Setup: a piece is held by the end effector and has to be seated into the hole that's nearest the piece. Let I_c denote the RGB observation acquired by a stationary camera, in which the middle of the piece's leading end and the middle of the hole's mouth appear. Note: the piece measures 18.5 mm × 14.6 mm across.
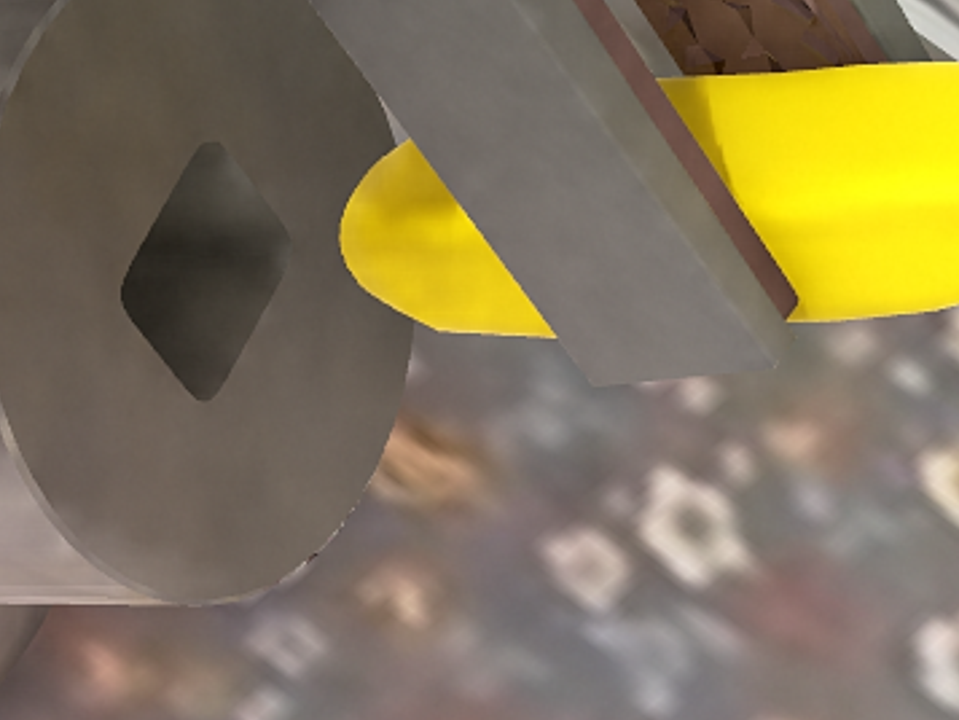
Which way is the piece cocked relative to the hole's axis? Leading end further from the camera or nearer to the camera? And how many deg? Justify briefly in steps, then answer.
If it were straight, the piece would be seen about 50° from end-on
It's seen about 45° from end-on
Its rear end leans 50 - 45 = 5° nearer to the camera, so its leading end points further from the camera
Final answer: Further, 5 deg
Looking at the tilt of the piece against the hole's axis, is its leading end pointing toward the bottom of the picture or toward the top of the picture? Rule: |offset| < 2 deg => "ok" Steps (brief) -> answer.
Leading end at (391, 223)
50 mm back along its center line: (842, 193)
If it were straight, that would be at (879, 201)
The difference has a component of 9.0 px toward the top of the picture
At about 12.74 px/mm, that's 9.0 / 12.74 = 0.7 mm
Its rear end leans asin(0.7 / 50) = 1° that way, so its leading end points toward the bottom of the picture
Final answer: ok
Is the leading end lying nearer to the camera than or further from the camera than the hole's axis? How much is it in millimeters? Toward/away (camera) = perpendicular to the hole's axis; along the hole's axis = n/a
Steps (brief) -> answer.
Leading end at (391, 223), hole at (207, 270)
Gap along the axis ≈ 24.6 mm
Pushed straight in, it lands at (175, 233)
Its miss has a component of 31.2 px nearer to the camera
Scale that way ≈ 7.61 px/mm
Offset = 31.2 / 7.61 = 4.1 mm
Final answer: Nearer, 4.1 mm
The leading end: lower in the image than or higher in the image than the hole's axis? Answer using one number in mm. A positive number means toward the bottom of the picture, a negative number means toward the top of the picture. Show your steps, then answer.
Leading end at (391, 223), hole at (207, 270)
Gap along the axis ≈ 24.6 mm
Pushed straight in, it lands at (175, 233)
Its miss has a component of 38.8 px toward the top of the picture
Scale that way ≈ 11.43 px/mm
Offset = 38.8 / 11.43 = 3.4 mm
Final answer: -3.4
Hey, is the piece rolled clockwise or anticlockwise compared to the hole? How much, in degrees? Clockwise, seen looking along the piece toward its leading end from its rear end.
Clockwise, 6 deg
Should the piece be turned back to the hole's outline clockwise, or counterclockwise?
counterclockwise
